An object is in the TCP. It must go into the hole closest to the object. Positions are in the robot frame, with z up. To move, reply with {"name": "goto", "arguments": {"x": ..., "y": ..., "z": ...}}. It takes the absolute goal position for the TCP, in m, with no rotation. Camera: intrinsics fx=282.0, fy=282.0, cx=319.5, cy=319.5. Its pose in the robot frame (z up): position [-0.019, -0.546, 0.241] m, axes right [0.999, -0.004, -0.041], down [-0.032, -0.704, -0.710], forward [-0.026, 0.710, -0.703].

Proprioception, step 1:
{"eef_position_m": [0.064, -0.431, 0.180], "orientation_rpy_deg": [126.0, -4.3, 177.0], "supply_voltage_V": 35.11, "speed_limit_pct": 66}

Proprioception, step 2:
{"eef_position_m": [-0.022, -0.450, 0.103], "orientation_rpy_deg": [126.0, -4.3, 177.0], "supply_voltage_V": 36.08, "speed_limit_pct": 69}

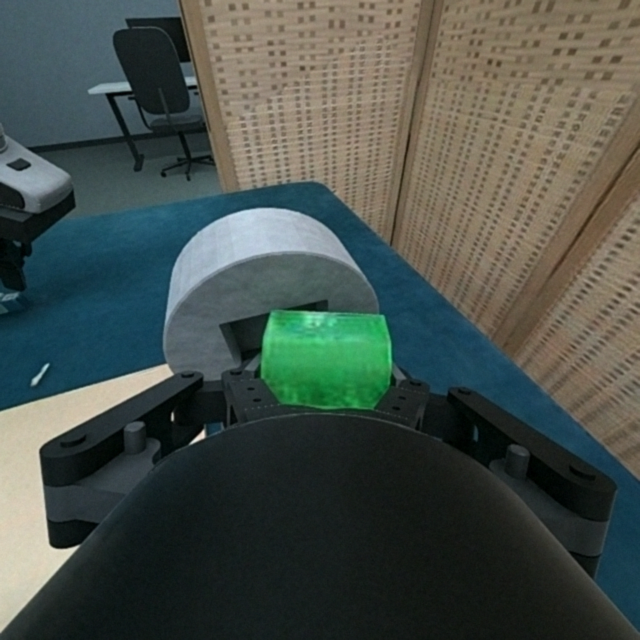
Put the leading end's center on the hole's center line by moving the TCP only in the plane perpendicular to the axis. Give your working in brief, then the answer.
Now at [-0.022, -0.450, 0.103]
Move by [-0.023, -0.007, -0.003]
x: -0.022 - 0.023 = -0.045
y: -0.450 - 0.007 = -0.457
z: 0.103 - 0.003 = 0.100
Answer: {"name": "goto", "arguments": {"x": -0.045, "y": -0.457, "z": 0.100}}
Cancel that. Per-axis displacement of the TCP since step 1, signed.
[-0.086, -0.019, -0.077]
